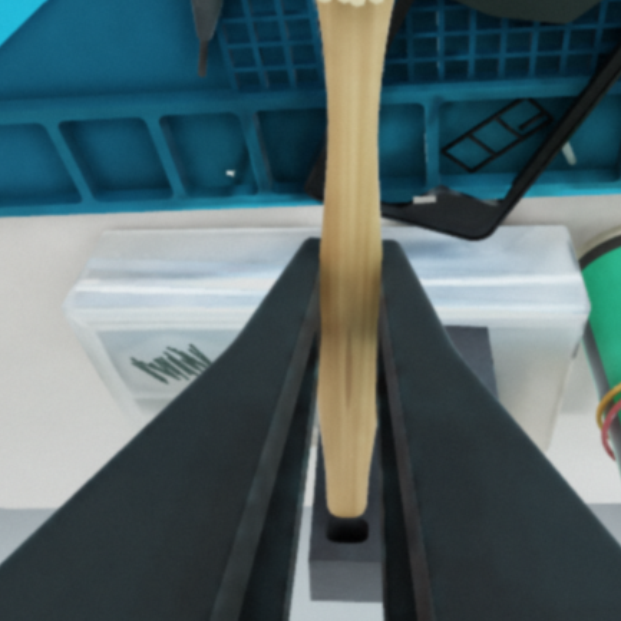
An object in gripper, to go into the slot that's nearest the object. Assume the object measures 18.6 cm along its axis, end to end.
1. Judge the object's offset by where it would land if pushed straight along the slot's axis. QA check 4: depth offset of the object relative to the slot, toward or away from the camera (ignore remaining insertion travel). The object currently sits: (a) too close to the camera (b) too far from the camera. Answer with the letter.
b
